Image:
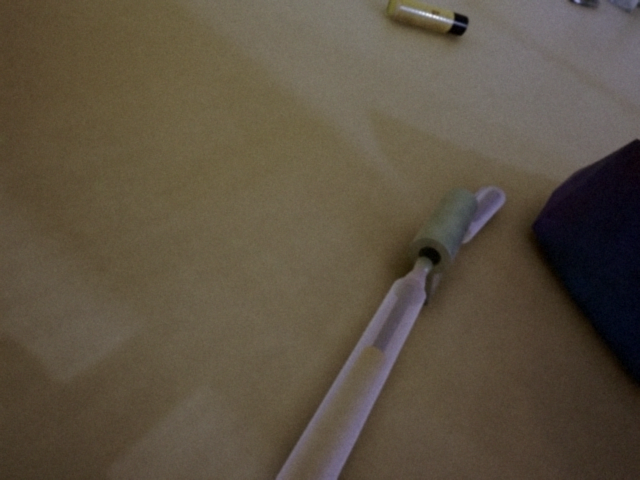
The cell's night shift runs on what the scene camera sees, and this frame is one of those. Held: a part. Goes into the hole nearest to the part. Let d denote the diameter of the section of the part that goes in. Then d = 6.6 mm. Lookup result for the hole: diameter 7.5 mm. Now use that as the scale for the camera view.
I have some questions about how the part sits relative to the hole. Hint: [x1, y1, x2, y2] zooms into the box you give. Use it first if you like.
[380, 210, 480, 310]
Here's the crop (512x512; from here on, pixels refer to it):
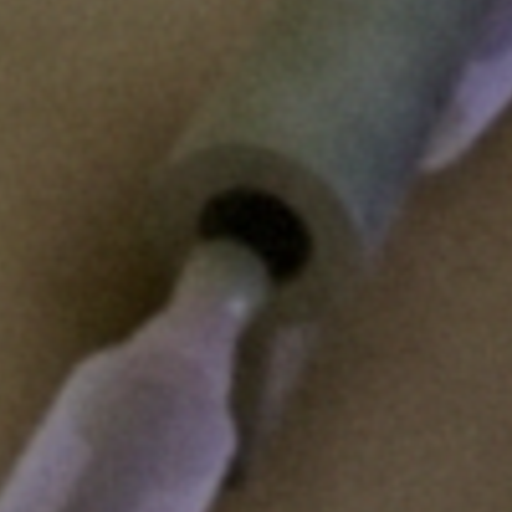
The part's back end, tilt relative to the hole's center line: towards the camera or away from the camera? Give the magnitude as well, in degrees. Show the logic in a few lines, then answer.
Leading end at (229, 273)
20 mm back along its center line: (127, 459)
If it were straight, that would be at (117, 470)
The difference has a component of 13.3 px towards the camera
At about 11.96 px/mm, that's 13.3 / 11.96 = 1.1 mm
Its back end leans asin(1.1 / 20) = 3° that way, so its leading end points away from the camera
Answer: Towards, 3°
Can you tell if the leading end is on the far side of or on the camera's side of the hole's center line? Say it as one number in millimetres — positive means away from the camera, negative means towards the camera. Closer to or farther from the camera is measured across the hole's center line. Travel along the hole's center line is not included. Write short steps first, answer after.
Leading end at (229, 273), hole at (253, 237)
Gap along the axis ≈ 2.1 mm
Pushed straight in, it lands at (239, 255)
Its miss has a component of 21.8 px away from the camera
Scale that way ≈ 11.91 px/mm
Offset = 21.8 / 11.91 = 1.8 mm
Answer: 1.8
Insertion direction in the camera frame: [0.49, -0.53, 0.69]
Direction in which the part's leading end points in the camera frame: [0.47, -0.50, 0.73]
